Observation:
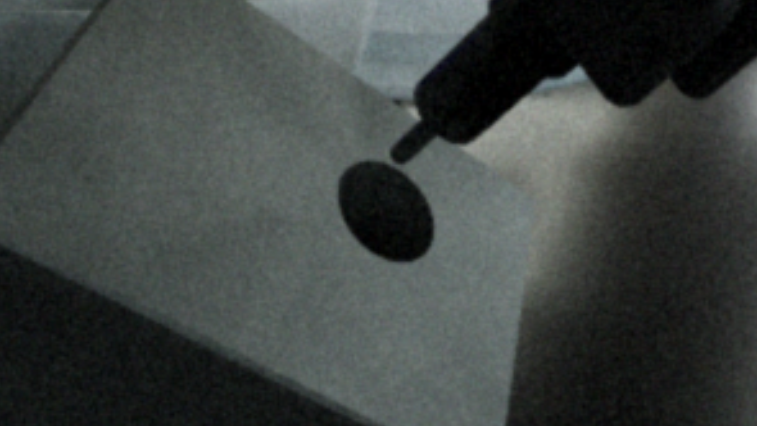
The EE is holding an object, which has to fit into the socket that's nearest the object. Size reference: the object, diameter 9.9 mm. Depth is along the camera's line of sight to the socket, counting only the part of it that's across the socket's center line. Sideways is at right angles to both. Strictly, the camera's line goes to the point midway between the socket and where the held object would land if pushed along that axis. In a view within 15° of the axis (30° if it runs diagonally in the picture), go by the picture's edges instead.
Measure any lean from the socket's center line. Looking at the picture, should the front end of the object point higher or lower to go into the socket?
higher

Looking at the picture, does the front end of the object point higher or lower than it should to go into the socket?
lower

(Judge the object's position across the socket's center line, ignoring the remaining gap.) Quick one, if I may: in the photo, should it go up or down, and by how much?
Down, 3.7 mm

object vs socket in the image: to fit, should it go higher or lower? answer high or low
low
